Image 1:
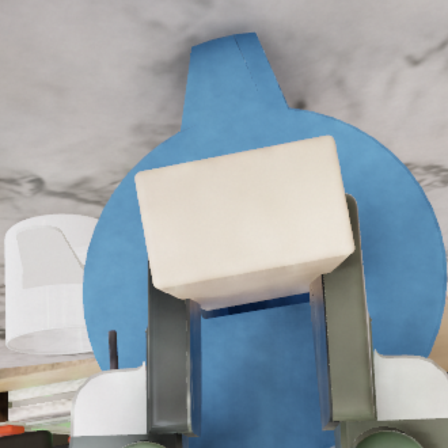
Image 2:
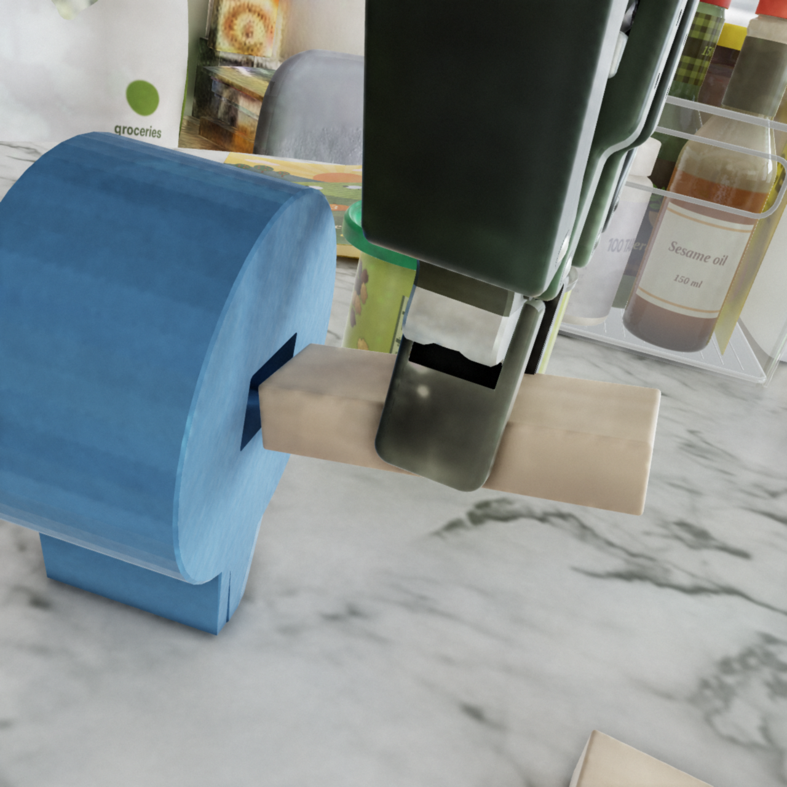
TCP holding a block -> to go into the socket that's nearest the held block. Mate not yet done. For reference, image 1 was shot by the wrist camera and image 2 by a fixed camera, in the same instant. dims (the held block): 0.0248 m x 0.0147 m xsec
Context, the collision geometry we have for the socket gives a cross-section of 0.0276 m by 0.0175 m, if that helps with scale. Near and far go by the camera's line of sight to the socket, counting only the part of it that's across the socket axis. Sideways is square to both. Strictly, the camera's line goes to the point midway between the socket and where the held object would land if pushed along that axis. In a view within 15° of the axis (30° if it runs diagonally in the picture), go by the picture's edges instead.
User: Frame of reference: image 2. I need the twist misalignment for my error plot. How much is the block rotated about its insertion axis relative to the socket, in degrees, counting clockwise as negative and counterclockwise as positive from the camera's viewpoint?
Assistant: 2°

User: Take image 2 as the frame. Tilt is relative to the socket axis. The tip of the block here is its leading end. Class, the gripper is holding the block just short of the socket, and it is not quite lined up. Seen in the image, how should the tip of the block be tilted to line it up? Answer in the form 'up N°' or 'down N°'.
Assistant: up 7°

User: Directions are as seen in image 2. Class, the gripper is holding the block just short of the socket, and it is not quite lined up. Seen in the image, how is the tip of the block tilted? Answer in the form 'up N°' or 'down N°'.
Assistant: down 7°

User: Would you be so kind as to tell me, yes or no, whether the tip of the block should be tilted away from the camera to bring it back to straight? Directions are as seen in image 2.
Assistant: No

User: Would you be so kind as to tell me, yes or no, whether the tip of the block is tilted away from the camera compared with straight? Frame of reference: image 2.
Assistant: Yes

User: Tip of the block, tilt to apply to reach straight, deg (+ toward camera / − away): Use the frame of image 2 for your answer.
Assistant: 12°

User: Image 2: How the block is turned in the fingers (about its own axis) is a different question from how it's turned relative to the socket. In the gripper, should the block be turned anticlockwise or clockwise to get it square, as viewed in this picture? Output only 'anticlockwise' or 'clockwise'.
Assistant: clockwise

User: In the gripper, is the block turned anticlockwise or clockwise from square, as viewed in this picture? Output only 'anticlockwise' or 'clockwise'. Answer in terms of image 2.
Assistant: anticlockwise

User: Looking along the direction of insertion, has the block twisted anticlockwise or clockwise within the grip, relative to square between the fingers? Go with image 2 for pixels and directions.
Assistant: anticlockwise
